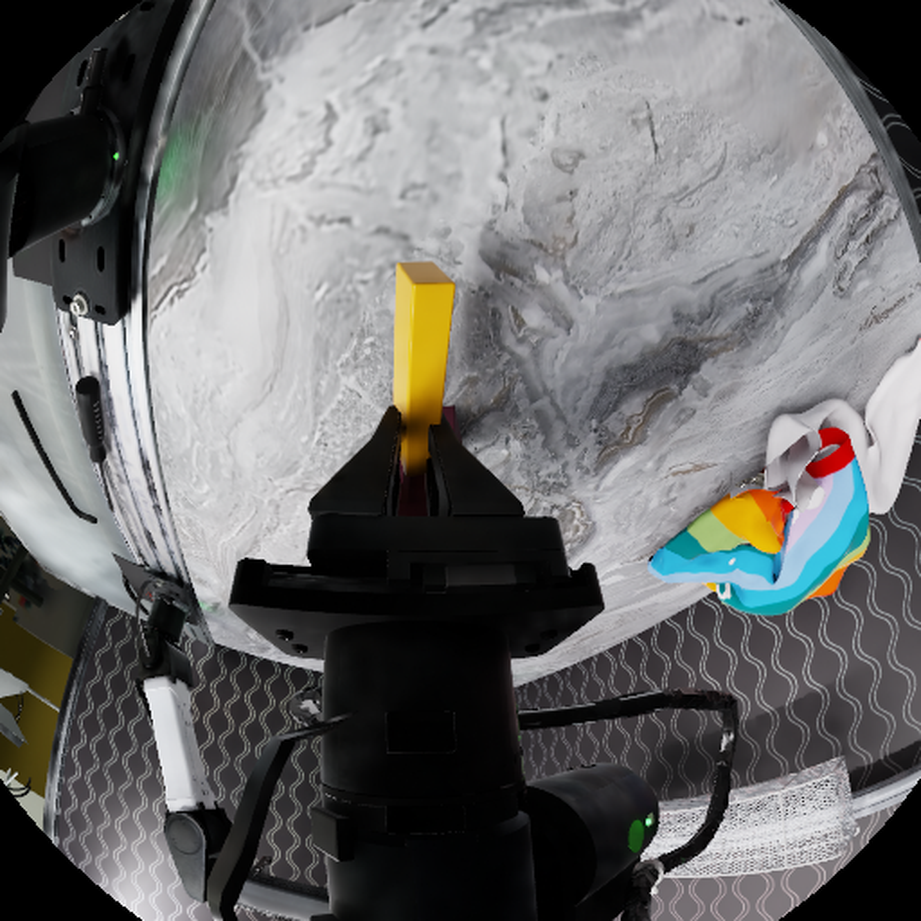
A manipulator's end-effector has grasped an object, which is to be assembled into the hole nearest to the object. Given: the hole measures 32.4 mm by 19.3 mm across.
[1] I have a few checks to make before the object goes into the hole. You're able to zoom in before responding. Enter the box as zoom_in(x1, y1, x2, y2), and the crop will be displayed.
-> zoom_in(250, 200, 630, 580)
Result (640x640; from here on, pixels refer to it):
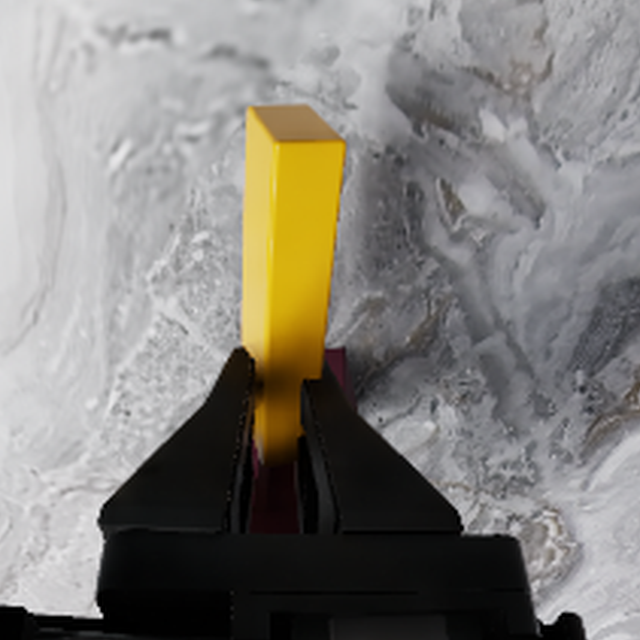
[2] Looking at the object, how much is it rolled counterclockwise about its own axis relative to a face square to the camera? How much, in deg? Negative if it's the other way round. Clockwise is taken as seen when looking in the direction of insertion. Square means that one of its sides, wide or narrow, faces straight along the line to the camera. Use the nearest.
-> 16
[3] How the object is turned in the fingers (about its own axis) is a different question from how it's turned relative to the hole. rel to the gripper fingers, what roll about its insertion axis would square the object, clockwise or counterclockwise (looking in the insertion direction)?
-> clockwise
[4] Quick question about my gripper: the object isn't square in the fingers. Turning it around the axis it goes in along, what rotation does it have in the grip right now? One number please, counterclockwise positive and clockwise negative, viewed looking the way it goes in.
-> 15°
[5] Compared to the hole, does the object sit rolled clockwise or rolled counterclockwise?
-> counterclockwise
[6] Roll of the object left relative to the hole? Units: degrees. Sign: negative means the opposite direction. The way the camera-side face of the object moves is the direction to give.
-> -18
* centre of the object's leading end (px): x=276, y=430
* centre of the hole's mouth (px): x=287, y=468
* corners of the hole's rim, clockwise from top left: x=261, y=434, x=320, y=426, x=318, y=507, x=252, y=514
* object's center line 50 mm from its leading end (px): x=283, y=277
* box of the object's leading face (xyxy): [241, 396, 315, 470]
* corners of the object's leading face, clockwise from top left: x=241, y=402, x=289, y=396, x=315, y=461, x=262, y=470
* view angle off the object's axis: 46°
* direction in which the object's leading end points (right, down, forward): [-0.11, 0.71, 0.70]
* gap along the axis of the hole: 15.2 mm
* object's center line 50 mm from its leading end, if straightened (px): x=227, y=281
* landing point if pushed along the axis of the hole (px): x=288, y=466
